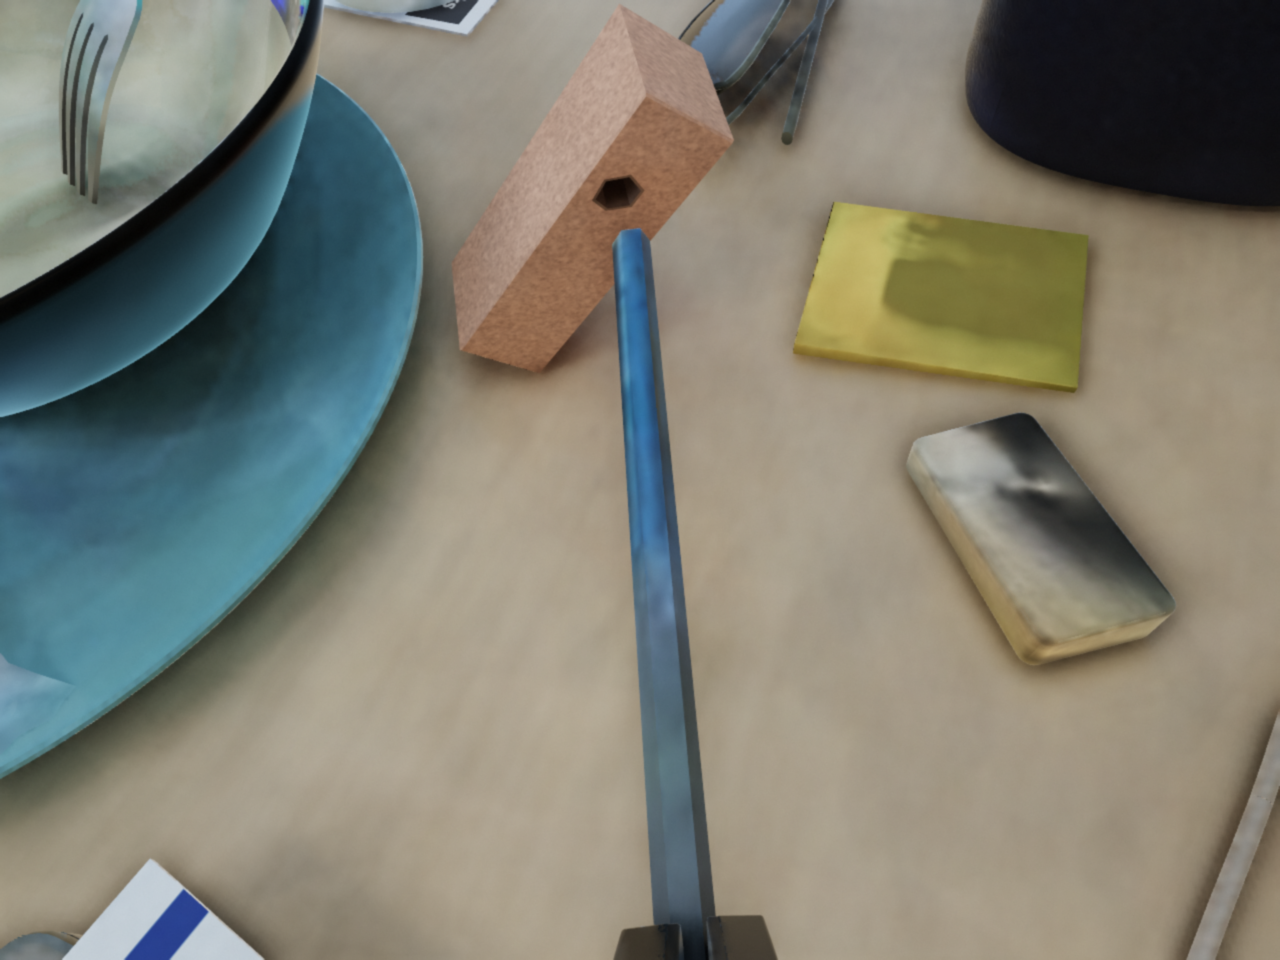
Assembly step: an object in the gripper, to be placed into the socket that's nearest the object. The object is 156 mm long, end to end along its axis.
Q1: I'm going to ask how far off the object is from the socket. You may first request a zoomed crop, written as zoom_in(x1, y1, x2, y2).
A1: zoom_in(510, 100, 730, 320)
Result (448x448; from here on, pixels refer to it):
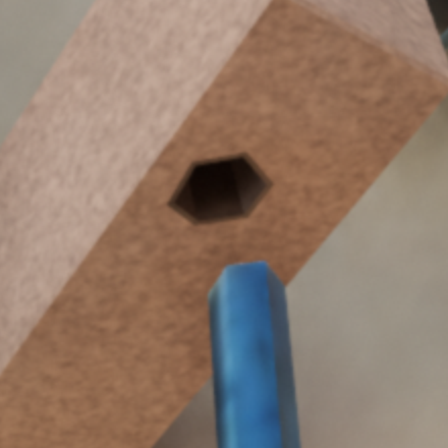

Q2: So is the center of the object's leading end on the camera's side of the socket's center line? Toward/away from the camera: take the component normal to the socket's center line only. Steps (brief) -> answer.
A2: Leading end at (246, 283), socket at (220, 189)
Gap along the axis ≈ 14.9 mm
Pushed straight in, it lands at (221, 183)
Its miss has a component of 6.0 px towards the camera
Scale that way ≈ 7.68 px/mm
Offset = 6.0 / 7.68 = 0.8 mm
Answer: yes

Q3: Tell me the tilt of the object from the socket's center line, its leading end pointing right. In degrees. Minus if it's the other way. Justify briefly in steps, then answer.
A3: Leading end at (246, 283)
10 mm back along its center line: (251, 353)
If it were straight, that would be at (264, 355)
The difference has a component of 11.7 px left
At about 10.42 px/mm, that's 11.7 / 10.42 = 1.1 mm
Its rear end leans asin(1.1 / 10) = 6° that way, so its leading end points right
Answer: 6

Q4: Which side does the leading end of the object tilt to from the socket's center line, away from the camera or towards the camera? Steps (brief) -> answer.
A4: If it were straight, the object would be seen about 44° from end-on
It's seen about 41° from end-on
Its rear end leans 44 - 41 = 3° towards the camera, so its leading end points away from the camera
Answer: away

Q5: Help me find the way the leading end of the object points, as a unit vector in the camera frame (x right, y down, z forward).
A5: [-0.06, -0.83, 0.56]
